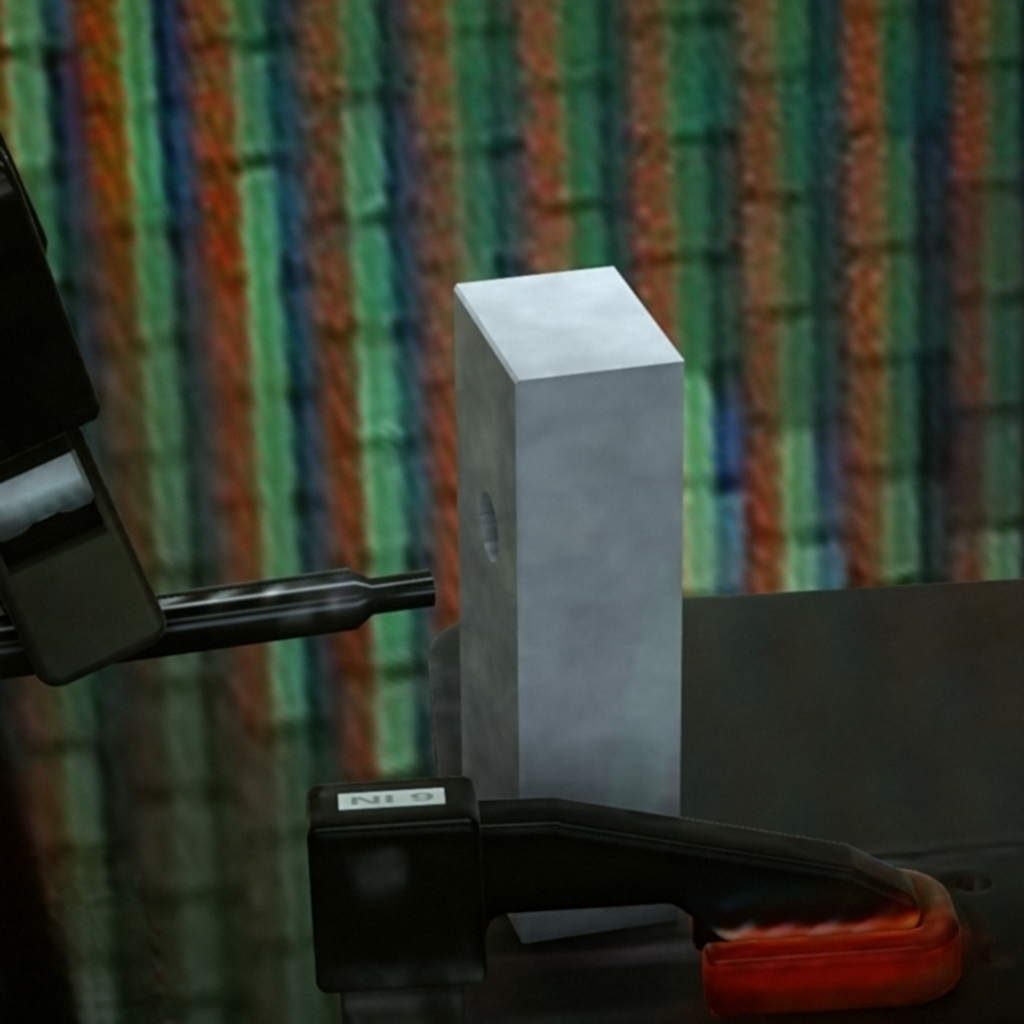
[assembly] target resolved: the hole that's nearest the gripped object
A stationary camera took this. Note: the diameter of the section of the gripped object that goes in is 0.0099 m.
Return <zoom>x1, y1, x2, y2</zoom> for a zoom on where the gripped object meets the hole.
<zoom>240, 370, 650, 780</zoom>
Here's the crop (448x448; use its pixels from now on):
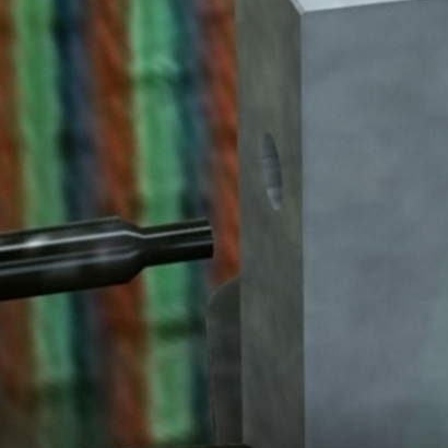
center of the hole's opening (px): (272, 171)
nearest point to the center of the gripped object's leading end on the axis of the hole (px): (200, 180)
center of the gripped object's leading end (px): (208, 238)
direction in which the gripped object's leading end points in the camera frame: [0.96, -0.13, 0.23]
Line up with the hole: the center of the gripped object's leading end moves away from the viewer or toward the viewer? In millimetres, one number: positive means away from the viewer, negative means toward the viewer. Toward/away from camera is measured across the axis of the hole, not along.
0
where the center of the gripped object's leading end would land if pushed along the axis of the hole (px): (280, 228)
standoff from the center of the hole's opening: 11 mm
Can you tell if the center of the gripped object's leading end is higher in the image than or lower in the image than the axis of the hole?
lower
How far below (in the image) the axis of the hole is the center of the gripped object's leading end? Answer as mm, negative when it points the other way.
+9
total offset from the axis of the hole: 9 mm
